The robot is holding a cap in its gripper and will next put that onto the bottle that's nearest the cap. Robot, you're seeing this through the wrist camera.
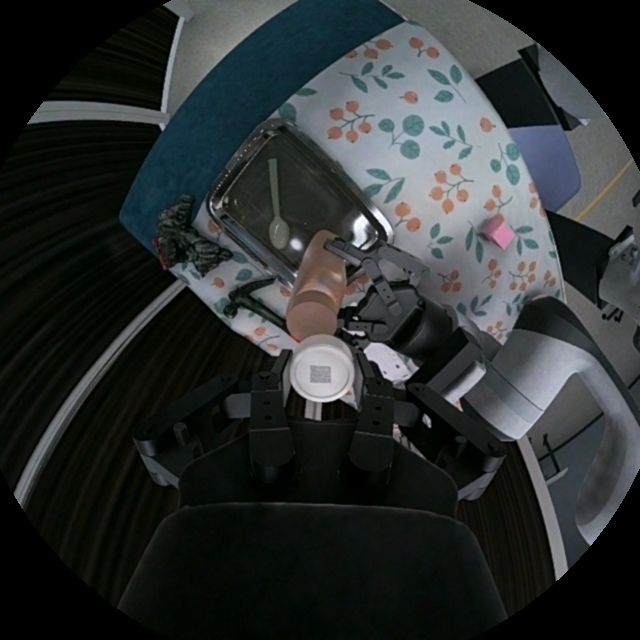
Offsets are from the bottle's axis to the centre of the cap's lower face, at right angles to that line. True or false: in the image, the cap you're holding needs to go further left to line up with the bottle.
True

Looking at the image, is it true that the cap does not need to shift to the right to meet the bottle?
Yes

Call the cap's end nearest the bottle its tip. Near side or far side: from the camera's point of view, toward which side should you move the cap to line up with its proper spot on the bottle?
Near side

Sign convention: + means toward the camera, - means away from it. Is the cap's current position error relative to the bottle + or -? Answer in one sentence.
The error is -.

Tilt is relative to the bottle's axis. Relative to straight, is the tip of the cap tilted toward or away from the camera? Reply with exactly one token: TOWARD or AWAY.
AWAY
